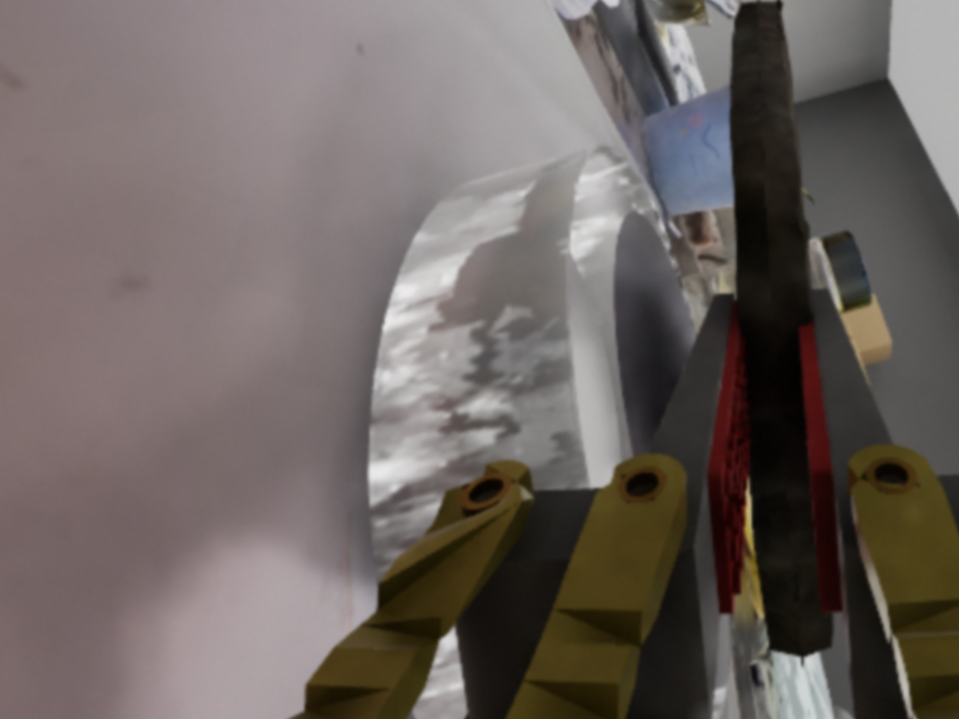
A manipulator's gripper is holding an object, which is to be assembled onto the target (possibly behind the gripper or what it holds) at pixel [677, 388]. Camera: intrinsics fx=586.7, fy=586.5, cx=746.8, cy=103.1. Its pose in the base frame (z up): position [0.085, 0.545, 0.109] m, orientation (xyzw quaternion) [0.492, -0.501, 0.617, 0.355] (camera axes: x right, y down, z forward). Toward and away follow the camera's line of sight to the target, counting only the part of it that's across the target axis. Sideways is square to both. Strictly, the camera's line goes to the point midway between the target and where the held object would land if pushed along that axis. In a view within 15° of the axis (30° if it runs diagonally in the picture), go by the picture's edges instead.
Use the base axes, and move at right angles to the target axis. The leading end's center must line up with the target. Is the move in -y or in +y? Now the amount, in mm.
Can't tell exactly from this view: somewhere between 12.0 mm -y and 0.0 mm. A closer look or another angle would help.

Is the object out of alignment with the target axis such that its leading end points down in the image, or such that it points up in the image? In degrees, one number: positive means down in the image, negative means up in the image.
-12

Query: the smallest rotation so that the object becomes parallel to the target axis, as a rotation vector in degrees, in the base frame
[1, 12, 0]

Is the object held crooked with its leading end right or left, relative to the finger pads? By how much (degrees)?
90° left

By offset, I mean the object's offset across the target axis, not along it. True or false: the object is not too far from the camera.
True

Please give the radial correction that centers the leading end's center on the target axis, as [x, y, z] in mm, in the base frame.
[-25.6, -8.3, 0.0]

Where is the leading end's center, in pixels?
(754, 293)

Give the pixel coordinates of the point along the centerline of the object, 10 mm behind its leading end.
(781, 291)

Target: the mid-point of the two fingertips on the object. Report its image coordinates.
(774, 345)

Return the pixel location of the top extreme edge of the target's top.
(642, 212)

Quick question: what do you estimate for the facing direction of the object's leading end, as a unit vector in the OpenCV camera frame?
[-1.00, 0.07, 0.05]

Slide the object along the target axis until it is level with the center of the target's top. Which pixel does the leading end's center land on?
(657, 320)
